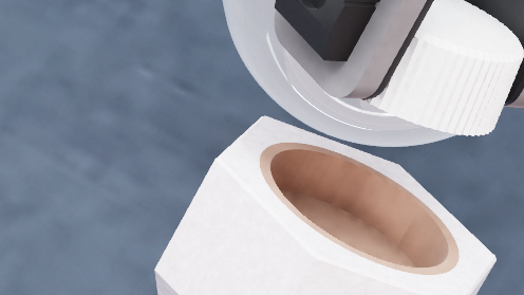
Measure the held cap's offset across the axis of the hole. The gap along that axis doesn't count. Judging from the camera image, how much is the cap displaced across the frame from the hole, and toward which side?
3 mm toward the left
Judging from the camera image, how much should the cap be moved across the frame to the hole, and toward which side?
3 mm toward the right
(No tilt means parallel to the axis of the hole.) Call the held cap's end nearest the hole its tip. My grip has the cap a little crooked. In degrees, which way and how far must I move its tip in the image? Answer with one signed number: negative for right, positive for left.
6°
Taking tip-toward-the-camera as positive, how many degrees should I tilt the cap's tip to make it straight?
-4 degrees
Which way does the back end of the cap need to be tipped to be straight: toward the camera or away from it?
The back end needs to be tipped toward the camera.
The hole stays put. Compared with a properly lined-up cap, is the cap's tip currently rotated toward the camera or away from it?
The tip is rotated 4° toward the camera.
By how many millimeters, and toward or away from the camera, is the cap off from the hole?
5 mm toward the camera.
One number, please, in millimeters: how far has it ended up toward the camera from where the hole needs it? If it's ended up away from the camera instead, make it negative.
+5 mm
